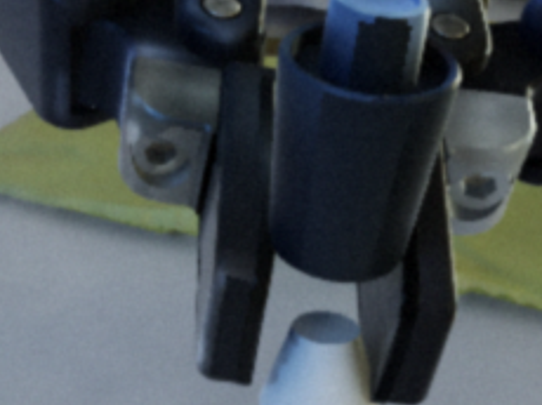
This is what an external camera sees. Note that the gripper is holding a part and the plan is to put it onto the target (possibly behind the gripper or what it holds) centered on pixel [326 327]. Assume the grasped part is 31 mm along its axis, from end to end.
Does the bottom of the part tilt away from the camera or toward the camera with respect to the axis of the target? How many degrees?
away, 8°

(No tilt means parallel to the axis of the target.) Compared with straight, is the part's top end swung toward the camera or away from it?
The top end is swung toward the camera.

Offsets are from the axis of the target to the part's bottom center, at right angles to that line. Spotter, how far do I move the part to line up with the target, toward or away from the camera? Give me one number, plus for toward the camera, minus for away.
-3.0 mm

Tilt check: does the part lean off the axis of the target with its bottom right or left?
left

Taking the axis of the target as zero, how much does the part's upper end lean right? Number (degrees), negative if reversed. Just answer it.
+4

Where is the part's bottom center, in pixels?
(335, 244)

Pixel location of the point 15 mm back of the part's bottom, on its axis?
(356, 129)

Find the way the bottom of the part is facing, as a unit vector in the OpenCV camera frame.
[-0.08, 0.85, 0.51]

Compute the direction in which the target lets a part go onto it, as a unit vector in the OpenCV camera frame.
[-0.03, 0.92, 0.38]

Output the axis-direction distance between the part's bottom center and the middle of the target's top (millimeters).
12.5 mm

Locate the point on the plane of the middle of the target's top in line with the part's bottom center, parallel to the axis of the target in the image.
(326, 340)
